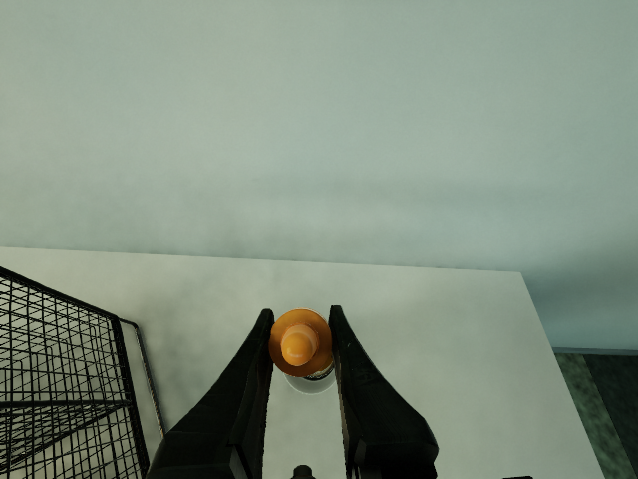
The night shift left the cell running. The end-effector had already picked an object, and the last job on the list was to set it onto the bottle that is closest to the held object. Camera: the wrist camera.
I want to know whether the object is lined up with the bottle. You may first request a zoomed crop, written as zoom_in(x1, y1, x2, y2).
zoom_in(240, 290, 370, 420)
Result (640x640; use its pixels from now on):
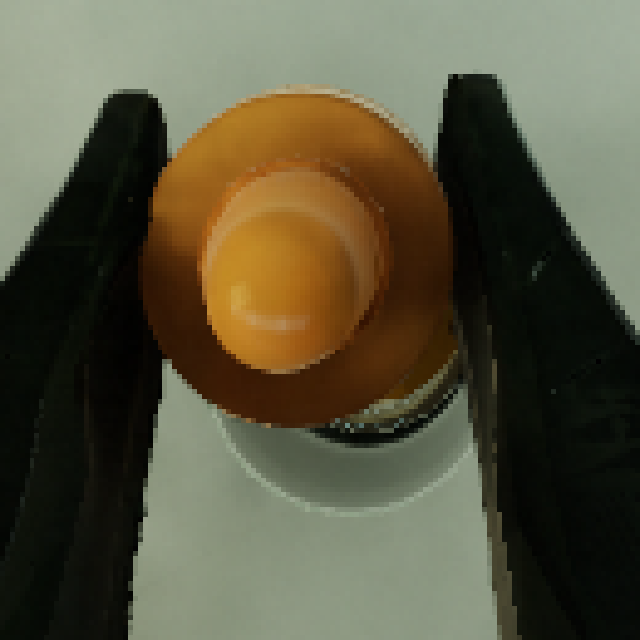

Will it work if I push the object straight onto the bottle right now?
No. Tilt the object's rear end 2° right and 14° toward the top of the picture, pivoting on its lower end. Move the object 10.0 mm right and 1.7 mm toward the bottom of the picture. Then slide it straight on.

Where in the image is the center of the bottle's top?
(375, 296)

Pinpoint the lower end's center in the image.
(305, 235)

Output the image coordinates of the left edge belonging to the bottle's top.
(280, 295)

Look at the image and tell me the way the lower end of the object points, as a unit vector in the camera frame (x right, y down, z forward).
[-0.03, 0.27, 0.96]

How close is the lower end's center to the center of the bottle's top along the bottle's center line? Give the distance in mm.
Unclear when looking along the axis: probably 25 to 45 mm. A look from the side would settle it.

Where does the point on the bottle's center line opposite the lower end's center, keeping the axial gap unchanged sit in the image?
(397, 253)

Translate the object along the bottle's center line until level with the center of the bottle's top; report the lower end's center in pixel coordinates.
(302, 281)
